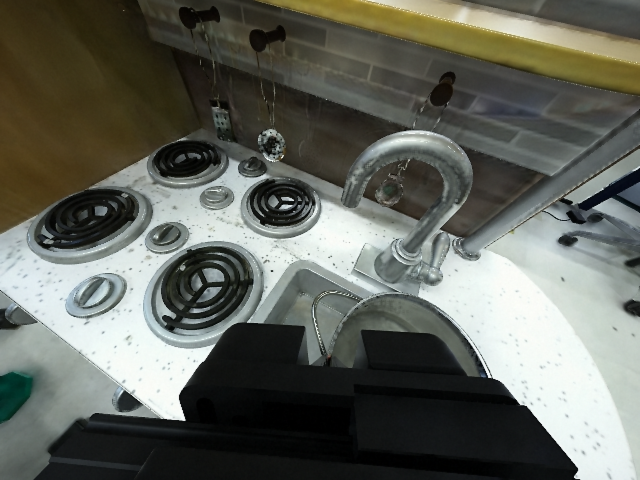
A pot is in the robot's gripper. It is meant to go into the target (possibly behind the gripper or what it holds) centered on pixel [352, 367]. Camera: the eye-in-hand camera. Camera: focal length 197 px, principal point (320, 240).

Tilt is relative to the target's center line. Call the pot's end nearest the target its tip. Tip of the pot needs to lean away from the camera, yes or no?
Yes

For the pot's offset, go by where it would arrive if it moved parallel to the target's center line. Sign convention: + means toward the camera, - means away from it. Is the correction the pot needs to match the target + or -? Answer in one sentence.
The correction is +.

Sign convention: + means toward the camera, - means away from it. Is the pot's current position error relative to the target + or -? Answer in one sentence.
The error is -.

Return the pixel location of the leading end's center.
(378, 378)

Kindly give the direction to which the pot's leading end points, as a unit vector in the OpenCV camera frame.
[-0.18, 0.53, 0.83]

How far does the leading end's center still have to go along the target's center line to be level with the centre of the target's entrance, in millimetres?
Hard to tell from nearly end-on: probably 19 to 46 mm. A look from the side would settle it.

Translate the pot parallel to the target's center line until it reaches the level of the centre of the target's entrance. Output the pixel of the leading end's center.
(367, 377)
